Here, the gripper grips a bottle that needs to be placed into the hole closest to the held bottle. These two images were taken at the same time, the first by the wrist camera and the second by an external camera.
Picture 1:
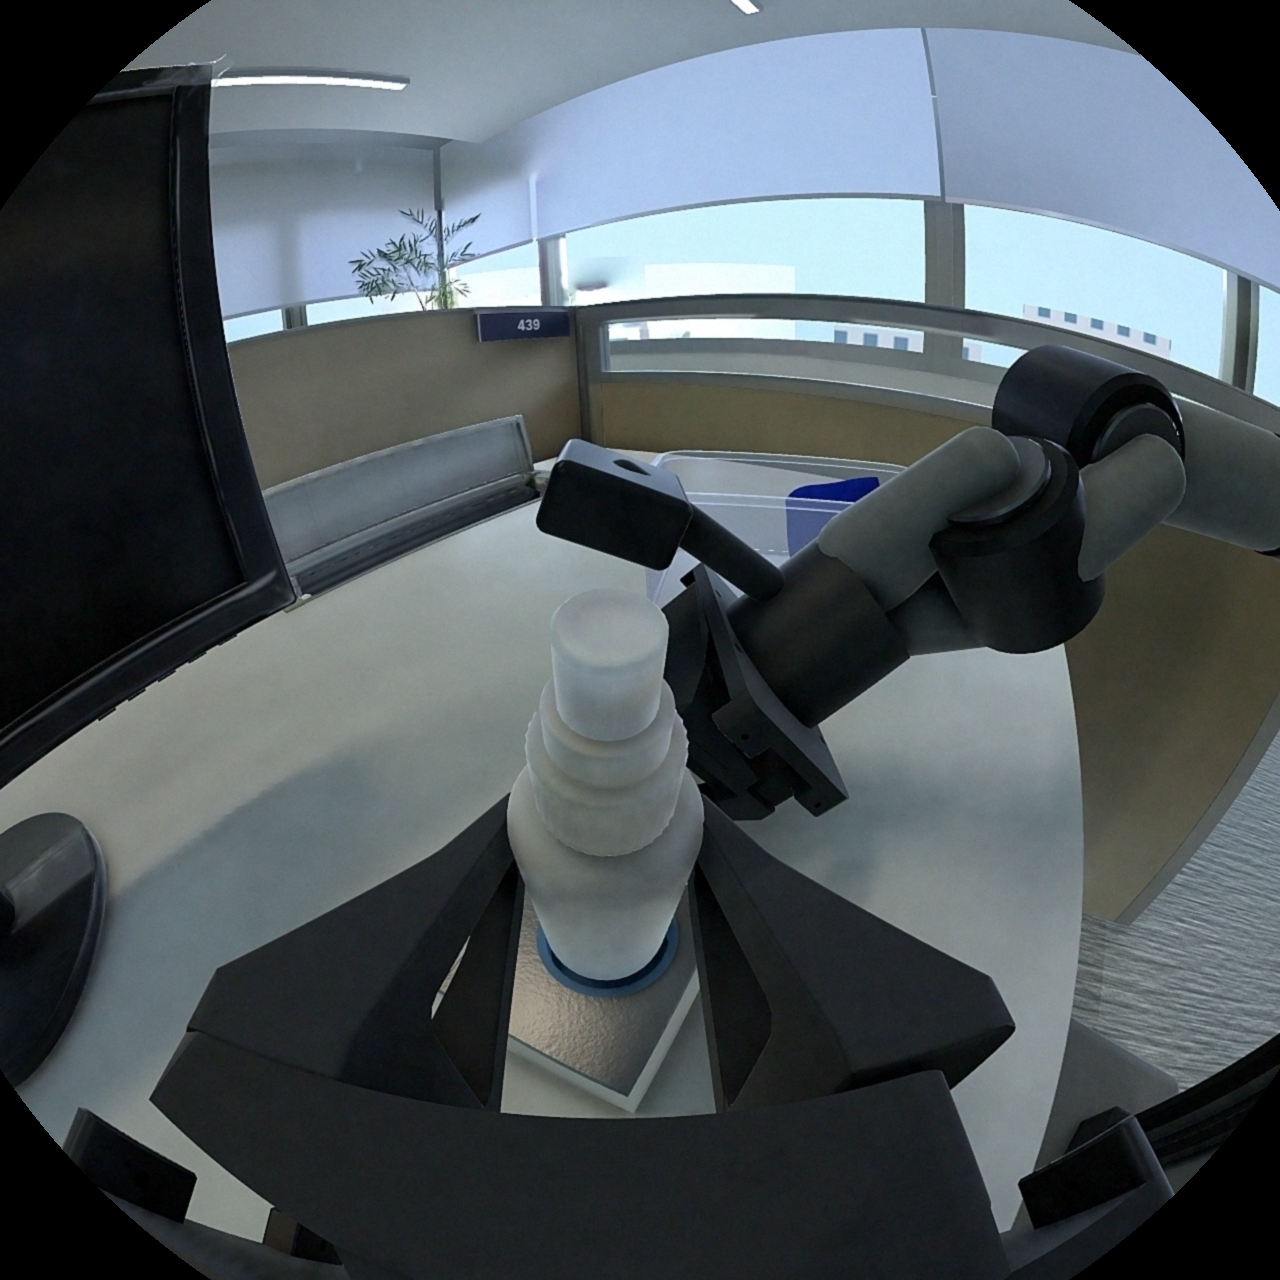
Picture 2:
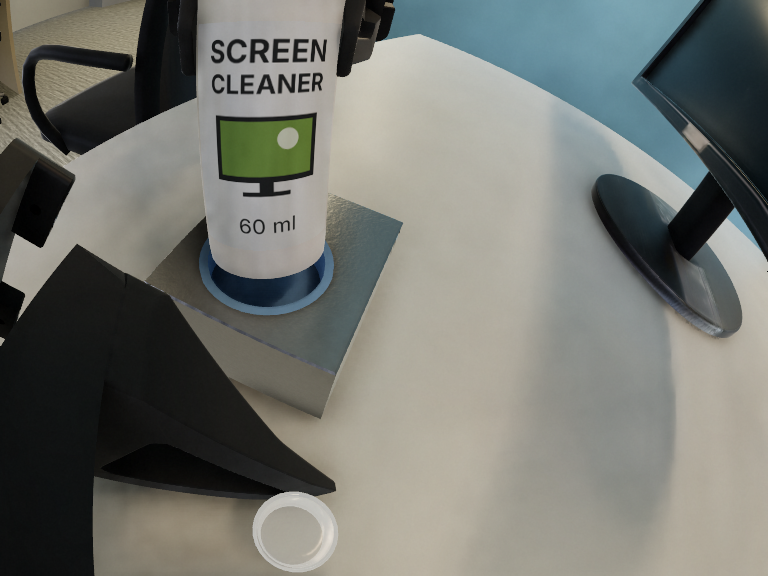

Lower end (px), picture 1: [604, 925]
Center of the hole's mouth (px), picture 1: [606, 933]
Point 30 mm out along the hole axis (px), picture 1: [597, 883]
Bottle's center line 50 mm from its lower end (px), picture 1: [605, 866]
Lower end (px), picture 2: [267, 245]
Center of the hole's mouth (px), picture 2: [266, 258]
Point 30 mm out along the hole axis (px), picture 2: [272, 182]
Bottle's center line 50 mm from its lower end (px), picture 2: [266, 82]
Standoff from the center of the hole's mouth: 0.57 cm
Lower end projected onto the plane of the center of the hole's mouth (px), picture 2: [267, 258]
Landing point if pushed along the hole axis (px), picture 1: [606, 933]
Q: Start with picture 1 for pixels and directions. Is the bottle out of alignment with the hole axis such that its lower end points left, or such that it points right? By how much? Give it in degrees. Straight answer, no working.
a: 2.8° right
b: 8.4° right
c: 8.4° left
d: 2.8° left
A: d
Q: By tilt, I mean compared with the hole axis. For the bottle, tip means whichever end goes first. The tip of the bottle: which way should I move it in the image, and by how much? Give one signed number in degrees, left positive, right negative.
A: -2.8°
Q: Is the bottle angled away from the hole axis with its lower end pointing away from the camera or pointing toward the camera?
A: Away
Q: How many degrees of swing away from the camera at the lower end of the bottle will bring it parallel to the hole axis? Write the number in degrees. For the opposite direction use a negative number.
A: -13.5
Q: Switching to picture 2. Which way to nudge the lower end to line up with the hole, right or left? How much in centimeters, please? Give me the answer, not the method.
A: Left, 0.01 cm
